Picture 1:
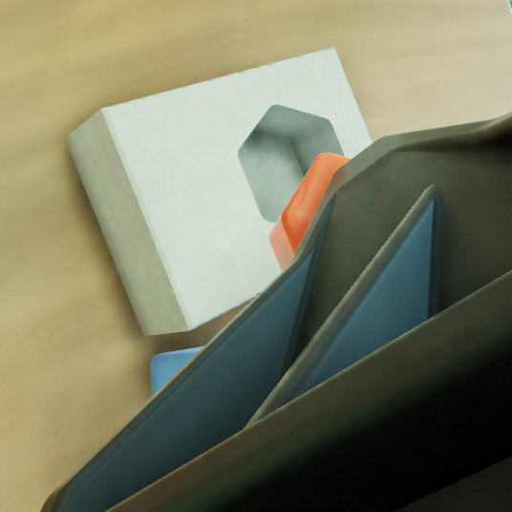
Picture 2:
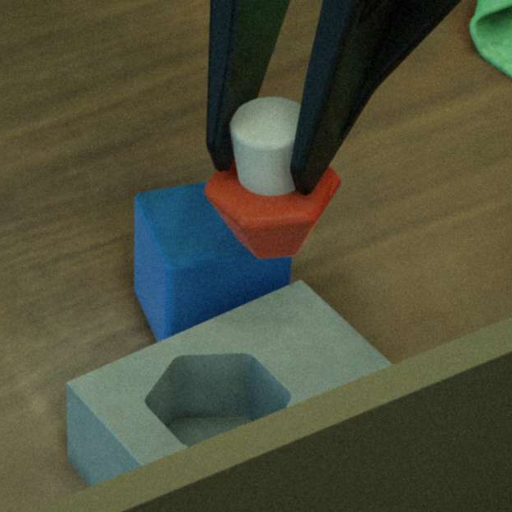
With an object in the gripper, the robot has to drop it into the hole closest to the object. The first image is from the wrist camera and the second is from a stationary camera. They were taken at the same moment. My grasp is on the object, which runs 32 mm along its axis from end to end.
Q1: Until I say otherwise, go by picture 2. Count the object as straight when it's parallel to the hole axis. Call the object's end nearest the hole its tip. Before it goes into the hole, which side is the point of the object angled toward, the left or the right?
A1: It's angled toward the right.
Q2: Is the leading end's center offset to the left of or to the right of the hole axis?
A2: Right
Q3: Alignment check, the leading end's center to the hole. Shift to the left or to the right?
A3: Left
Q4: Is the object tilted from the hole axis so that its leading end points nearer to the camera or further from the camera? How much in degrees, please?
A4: 2° further
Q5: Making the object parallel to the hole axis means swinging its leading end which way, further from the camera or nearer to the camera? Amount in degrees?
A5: 2° nearer
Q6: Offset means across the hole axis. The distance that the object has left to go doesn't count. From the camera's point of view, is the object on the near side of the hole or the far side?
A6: The far side.
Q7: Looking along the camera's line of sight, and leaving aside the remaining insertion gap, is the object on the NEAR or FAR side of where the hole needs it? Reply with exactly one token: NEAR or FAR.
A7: FAR
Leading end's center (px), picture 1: (301, 243)
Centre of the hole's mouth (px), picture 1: (298, 167)
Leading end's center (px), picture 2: (273, 237)
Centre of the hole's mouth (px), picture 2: (218, 398)
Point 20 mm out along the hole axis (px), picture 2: (220, 329)
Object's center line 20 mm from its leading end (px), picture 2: (271, 165)
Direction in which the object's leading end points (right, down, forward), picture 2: [0.05, 0.74, 0.67]
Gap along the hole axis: 25 mm
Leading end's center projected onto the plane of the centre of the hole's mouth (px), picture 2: (268, 323)
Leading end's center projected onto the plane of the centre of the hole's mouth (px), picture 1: (238, 259)
